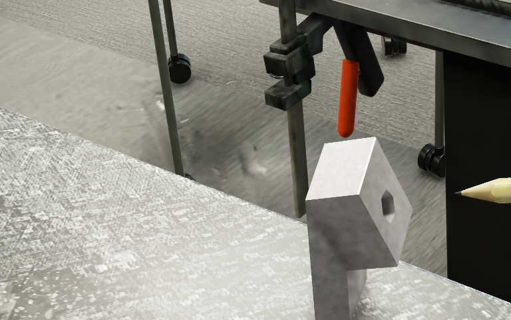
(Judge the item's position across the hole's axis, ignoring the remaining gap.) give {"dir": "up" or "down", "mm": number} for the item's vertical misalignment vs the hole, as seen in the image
{"dir": "up", "mm": 2}

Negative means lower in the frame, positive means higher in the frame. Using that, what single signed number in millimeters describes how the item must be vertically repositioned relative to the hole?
-2 mm

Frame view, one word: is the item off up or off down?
up

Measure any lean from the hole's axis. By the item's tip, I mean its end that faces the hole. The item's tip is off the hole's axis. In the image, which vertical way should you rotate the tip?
Down
